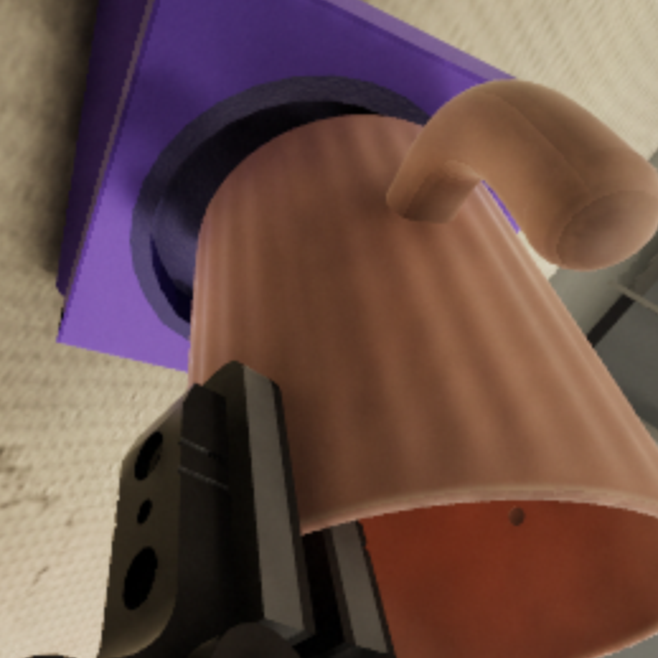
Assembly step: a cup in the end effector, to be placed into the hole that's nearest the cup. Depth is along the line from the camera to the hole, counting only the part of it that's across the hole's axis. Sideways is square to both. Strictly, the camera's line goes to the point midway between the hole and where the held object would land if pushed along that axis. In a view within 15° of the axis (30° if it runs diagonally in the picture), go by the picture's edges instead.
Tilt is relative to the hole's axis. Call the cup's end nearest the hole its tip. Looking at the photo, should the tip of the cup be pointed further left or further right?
It should be pointed further left.
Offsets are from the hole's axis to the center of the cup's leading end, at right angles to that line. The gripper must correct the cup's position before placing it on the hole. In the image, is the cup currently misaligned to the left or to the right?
To the right
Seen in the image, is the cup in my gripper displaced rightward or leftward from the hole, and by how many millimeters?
Rightward, 10.3 mm
